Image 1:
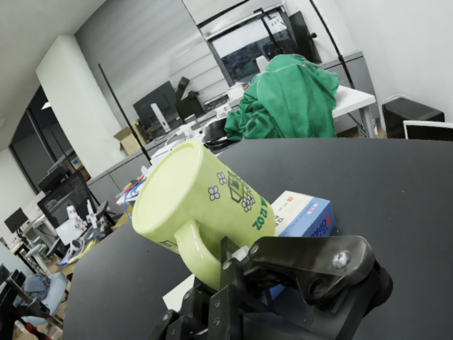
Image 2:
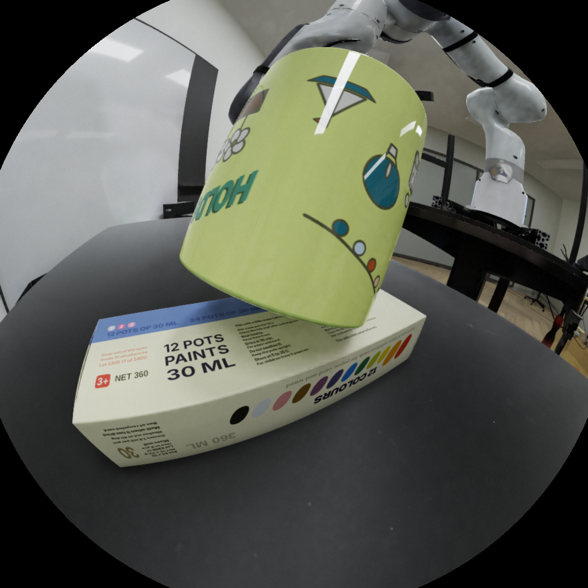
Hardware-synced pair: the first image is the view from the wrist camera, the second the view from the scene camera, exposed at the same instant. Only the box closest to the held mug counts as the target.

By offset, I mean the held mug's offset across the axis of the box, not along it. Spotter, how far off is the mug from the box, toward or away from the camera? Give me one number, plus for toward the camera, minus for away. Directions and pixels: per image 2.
+7 mm
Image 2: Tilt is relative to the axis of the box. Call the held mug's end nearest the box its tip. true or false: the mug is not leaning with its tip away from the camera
true
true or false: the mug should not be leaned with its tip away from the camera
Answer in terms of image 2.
false
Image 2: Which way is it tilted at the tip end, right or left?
left
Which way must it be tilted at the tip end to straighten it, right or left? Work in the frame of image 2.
right
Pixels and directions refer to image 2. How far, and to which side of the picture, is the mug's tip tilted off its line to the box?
15.6° to the left
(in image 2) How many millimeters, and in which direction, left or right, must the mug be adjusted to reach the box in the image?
2 mm, right
